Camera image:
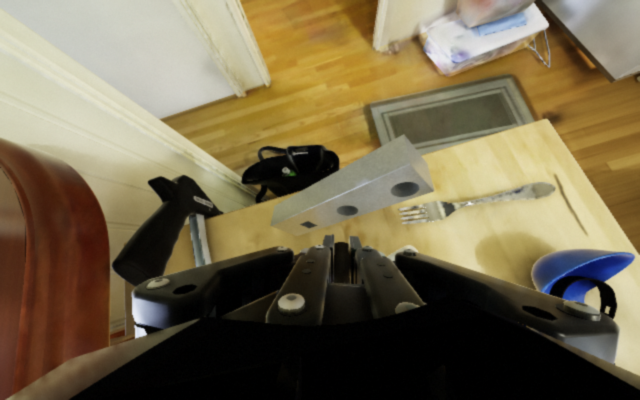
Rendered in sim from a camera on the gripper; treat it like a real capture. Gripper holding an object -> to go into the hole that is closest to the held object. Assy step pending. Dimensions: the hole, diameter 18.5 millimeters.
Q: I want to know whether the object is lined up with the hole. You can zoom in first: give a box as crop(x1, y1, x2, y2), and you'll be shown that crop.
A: crop(270, 180, 390, 300)
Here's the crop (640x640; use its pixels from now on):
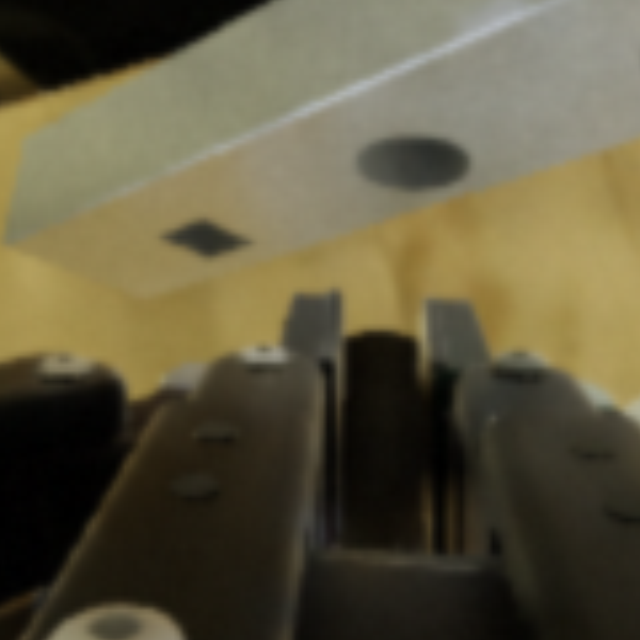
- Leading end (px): [381, 350]
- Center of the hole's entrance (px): [412, 164]
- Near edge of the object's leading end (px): [381, 324]
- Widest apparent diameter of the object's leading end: 100 px
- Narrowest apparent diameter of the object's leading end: 51 px
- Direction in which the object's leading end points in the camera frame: [0.08, -0.73, 0.68]
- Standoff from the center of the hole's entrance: 31.6 mm
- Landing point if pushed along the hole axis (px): [385, 155]
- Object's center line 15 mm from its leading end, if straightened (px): [379, 458]
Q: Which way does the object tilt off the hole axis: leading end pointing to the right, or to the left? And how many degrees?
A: Left, 1°
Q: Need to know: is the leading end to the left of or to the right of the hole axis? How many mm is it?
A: Left, 4.2 mm
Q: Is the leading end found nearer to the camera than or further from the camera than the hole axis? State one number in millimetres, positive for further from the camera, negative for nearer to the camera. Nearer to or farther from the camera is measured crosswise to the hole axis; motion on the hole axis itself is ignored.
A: -2.7
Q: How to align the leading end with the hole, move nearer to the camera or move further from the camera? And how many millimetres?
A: Further, 2.7 mm
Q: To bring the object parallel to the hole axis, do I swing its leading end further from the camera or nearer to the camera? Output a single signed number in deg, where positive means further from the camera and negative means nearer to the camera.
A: -12
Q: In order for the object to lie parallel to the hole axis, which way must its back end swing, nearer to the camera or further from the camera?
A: Further
